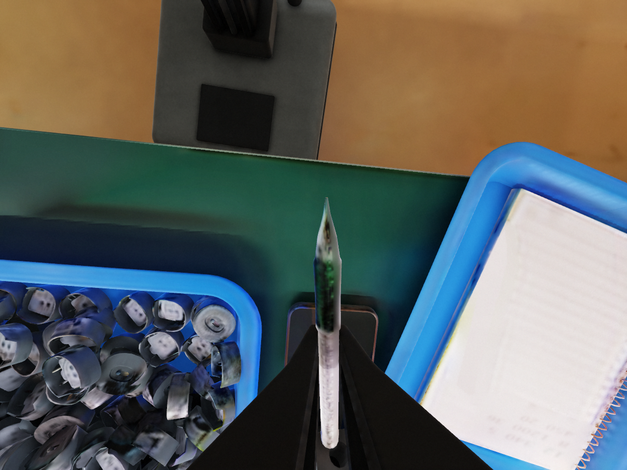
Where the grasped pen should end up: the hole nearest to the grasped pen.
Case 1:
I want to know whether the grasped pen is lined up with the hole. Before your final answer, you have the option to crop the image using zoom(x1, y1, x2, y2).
zoom(280, 370, 380, 470)
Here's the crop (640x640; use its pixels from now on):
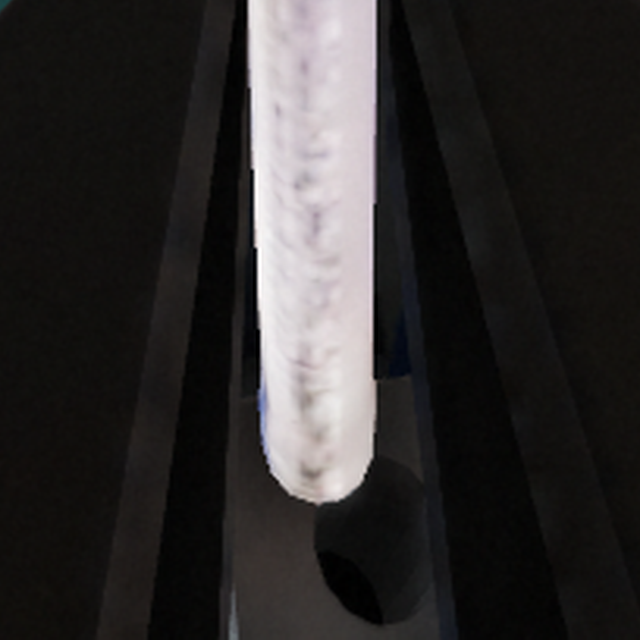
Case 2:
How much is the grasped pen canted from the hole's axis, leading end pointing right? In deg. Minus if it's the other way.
7
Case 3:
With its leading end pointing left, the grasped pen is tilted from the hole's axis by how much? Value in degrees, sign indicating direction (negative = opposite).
-7
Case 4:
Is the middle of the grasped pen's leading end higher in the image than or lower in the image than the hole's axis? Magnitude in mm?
3.8 mm higher
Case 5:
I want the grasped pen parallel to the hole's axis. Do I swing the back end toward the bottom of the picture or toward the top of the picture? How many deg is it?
12° down
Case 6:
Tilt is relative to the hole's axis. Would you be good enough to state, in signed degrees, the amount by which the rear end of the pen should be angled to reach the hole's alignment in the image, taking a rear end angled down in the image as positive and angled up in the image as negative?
+12°
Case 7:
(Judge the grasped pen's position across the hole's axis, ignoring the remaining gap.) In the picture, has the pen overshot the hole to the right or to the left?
It has overshot to the left.
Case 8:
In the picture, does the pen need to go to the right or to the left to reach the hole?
It needs to go to the right.
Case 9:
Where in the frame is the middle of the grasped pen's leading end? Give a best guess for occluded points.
[318, 447]
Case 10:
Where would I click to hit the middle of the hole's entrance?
[379, 537]
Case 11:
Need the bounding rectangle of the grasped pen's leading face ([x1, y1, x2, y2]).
[264, 386, 371, 512]
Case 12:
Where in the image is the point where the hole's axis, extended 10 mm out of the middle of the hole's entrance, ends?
[398, 506]
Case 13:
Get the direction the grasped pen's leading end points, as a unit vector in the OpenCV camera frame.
[0.03, 0.90, 0.44]
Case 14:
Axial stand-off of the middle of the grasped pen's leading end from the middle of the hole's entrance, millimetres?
Unclear from nearly end-on: roughly 0 to 16 mm. A side view would settle it.
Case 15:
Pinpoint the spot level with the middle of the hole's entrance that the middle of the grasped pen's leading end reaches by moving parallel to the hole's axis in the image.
[304, 478]
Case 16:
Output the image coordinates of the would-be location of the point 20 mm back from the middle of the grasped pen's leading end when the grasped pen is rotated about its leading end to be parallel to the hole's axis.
[353, 370]
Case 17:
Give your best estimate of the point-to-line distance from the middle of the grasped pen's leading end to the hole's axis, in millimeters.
7.3
